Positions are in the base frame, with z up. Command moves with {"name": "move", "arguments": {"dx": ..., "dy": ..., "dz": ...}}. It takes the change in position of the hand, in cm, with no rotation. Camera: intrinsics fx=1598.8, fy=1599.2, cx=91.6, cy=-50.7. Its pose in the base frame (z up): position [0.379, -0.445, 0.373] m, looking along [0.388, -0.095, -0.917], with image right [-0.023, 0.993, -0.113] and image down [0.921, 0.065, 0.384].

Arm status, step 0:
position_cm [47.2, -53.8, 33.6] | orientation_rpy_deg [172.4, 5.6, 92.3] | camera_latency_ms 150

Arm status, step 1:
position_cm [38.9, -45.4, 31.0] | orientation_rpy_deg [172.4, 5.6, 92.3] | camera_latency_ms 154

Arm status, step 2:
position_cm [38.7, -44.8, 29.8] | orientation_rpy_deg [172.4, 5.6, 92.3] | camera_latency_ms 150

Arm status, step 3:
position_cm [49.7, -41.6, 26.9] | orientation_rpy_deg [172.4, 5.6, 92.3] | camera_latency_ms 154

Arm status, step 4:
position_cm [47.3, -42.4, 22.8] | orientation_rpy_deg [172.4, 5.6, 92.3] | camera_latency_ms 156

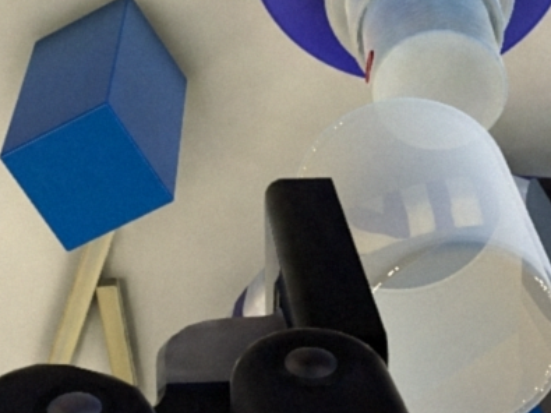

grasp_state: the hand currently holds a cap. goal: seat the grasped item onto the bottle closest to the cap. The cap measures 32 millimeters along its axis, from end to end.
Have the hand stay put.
{"name": "move", "arguments": {"dx": 0.0, "dy": 0.0, "dz": 0.0}}
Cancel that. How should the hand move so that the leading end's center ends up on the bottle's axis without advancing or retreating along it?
{"name": "move", "arguments": {"dx": -0.1, "dy": 0.6, "dz": 0.0}}
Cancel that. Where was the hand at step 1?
[38.9, -45.4, 31.0]
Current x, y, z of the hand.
[47.3, -42.4, 22.8]
